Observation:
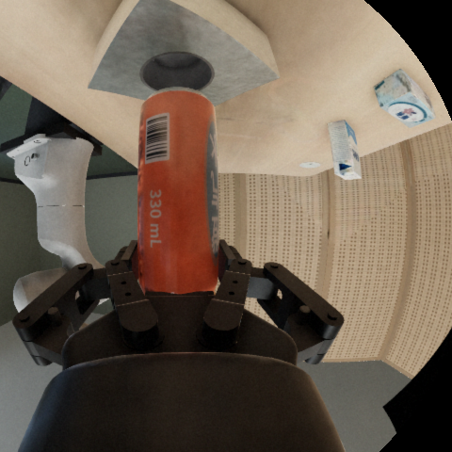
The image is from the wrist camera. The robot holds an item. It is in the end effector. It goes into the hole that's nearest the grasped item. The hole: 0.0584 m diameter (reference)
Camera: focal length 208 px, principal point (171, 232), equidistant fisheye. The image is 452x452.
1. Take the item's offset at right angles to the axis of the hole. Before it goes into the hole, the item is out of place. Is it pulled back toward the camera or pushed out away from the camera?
Pulled back
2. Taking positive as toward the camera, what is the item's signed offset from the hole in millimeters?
+3.9 mm
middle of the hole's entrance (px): (177, 75)
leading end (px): (177, 103)
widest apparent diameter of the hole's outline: 69 px
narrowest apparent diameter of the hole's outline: 40 px
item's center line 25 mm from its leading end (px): (177, 131)
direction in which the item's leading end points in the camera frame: [0.00, -1.00, -0.05]
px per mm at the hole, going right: 1.2
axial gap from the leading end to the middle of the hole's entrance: 33.1 mm
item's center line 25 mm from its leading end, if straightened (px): (177, 131)
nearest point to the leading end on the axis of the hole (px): (177, 106)
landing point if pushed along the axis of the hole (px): (176, 73)
